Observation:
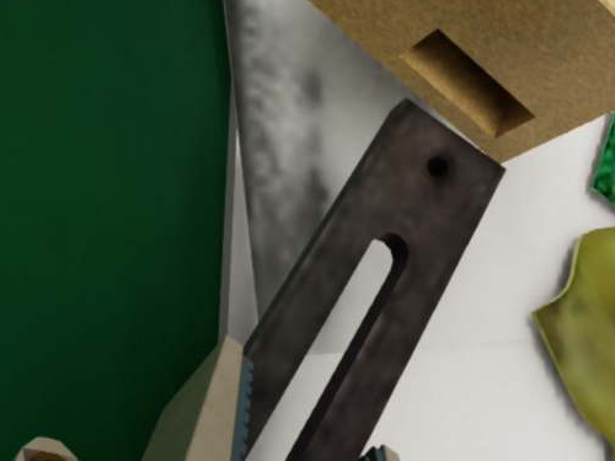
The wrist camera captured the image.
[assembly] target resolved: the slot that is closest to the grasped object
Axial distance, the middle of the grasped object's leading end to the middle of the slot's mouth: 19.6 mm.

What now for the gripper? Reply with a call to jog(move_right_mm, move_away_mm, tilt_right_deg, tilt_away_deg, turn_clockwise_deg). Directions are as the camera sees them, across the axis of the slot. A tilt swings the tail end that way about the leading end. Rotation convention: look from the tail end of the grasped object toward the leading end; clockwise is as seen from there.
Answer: jog(-0.4, 0.0, 7, -13, 10)
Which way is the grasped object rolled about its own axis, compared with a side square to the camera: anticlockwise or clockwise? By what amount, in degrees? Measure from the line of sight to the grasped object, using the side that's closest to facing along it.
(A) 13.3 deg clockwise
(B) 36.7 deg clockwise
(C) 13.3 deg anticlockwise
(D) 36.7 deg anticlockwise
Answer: A
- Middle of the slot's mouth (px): x=467, y=86
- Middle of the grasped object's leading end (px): x=447, y=139
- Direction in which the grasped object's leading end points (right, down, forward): [0.49, -0.75, 0.43]
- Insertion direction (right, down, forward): [0.37, -0.68, 0.64]
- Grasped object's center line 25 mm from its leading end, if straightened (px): x=415, y=217
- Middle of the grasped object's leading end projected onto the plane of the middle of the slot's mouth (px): x=468, y=86
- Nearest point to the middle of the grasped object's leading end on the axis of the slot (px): x=445, y=138
